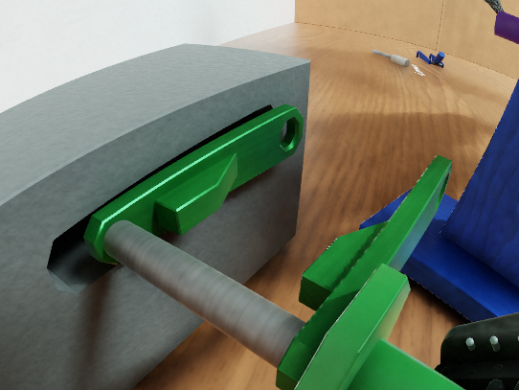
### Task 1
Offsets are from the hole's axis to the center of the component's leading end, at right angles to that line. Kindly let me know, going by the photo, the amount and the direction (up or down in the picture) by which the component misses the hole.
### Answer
Up, 5.3 mm

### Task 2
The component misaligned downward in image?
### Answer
No

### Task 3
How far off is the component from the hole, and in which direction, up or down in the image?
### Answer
5.3 mm up

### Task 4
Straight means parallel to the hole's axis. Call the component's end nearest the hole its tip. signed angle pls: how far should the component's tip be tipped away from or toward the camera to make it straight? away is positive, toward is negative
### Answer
-2°

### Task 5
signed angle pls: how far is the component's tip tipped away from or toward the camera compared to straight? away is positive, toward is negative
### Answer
+2°

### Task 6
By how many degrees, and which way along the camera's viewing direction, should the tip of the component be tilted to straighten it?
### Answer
2° toward the camera

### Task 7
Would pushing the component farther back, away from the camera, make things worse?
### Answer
Yes
